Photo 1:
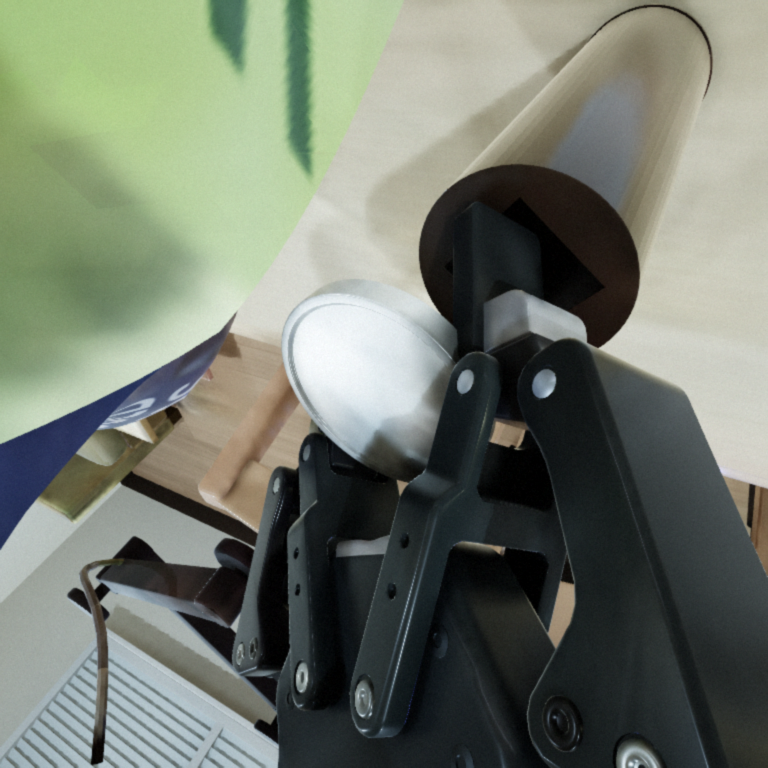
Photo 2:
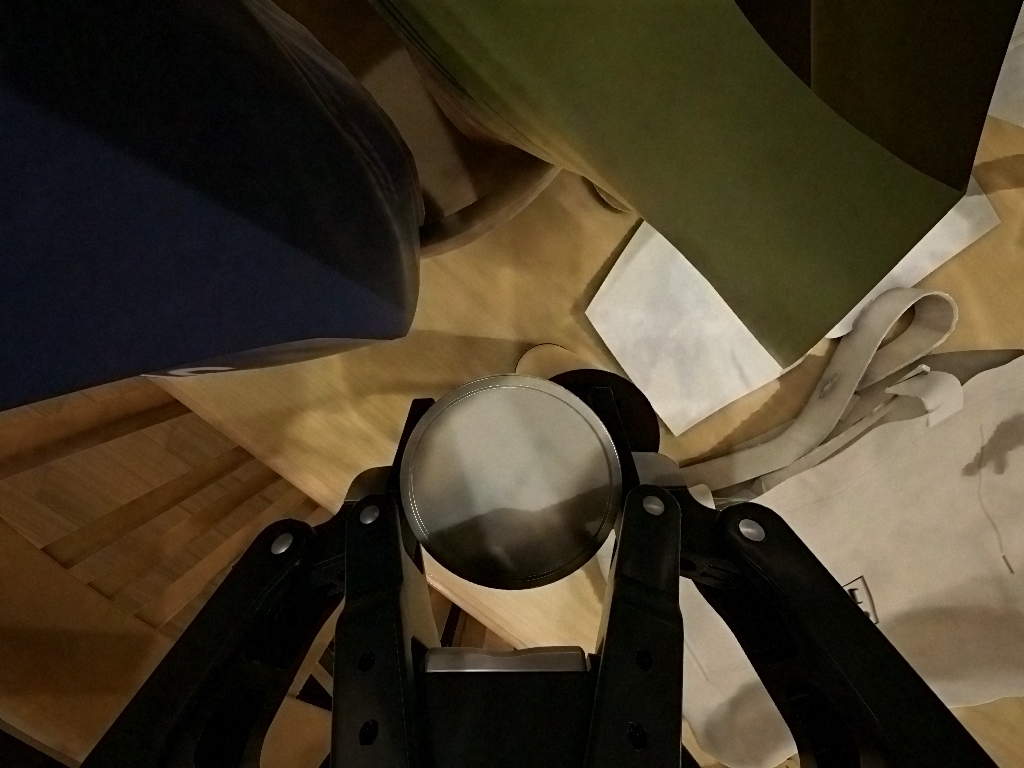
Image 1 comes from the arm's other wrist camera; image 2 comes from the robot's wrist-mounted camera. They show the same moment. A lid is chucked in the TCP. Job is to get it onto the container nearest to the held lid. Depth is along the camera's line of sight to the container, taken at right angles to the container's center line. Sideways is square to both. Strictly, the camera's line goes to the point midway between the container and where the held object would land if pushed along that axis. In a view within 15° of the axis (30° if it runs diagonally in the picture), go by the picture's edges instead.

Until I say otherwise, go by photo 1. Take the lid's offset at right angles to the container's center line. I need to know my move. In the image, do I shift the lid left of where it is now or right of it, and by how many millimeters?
Right of it, 12 mm

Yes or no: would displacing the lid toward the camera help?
Yes

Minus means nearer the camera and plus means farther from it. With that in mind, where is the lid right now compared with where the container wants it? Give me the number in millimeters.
+24 mm

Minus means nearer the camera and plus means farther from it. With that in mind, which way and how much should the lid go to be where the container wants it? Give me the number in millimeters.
-24 mm

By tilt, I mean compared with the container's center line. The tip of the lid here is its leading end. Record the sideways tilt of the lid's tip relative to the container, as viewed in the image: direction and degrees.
Right, 4°

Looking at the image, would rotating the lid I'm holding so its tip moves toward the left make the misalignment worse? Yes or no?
No

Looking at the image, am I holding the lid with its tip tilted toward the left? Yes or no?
No
